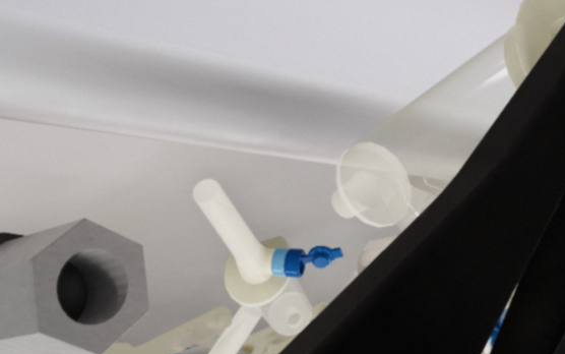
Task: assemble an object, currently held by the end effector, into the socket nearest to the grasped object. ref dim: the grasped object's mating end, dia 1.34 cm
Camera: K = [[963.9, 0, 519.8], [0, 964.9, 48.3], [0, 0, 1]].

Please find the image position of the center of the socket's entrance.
(93,286)

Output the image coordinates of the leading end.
(344,203)

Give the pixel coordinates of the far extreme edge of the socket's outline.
(127,278)

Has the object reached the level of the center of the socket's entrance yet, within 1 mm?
No

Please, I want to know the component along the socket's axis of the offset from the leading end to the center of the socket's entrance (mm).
79.5 mm

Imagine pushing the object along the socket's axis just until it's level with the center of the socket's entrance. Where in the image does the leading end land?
(69,270)

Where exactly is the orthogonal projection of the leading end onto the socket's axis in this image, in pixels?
(369,224)

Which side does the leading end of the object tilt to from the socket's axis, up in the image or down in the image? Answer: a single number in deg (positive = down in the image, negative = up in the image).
13

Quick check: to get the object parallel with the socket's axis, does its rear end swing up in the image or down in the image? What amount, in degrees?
Down, 13 degrees

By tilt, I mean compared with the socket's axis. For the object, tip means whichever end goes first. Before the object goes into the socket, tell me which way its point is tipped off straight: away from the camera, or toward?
Away

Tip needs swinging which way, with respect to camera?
Toward the camera.

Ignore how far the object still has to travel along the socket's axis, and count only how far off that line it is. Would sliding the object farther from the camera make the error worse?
No
